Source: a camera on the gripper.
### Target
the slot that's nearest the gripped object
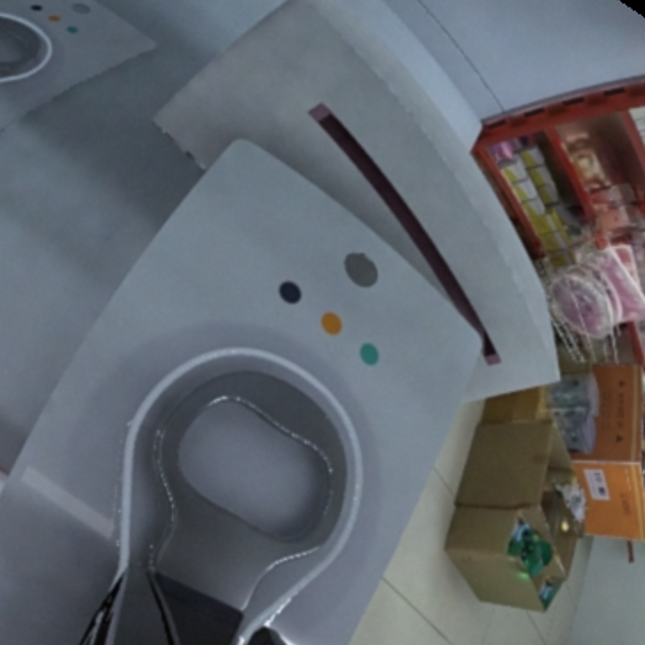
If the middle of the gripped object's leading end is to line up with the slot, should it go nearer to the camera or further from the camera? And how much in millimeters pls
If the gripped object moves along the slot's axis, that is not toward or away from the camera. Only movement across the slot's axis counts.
Further, 4 mm

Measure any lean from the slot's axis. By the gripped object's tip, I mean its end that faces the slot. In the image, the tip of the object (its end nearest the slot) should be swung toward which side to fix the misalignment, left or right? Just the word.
left

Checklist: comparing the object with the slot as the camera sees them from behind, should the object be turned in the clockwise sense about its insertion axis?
Yes

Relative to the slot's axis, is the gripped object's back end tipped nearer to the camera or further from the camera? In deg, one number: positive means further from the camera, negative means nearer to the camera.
20.2

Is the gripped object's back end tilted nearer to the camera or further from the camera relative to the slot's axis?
Further

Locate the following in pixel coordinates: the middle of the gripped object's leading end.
[378, 237]

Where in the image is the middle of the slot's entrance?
[423, 242]

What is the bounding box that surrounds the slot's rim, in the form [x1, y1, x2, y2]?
[317, 112, 497, 357]

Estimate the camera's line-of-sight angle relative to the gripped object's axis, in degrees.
47.2 degrees

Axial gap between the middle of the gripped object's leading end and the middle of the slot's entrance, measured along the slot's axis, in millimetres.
14 mm

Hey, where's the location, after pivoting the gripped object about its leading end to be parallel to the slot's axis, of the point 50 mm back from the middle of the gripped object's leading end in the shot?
[332, 377]

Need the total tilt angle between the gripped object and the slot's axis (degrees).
22.2 degrees
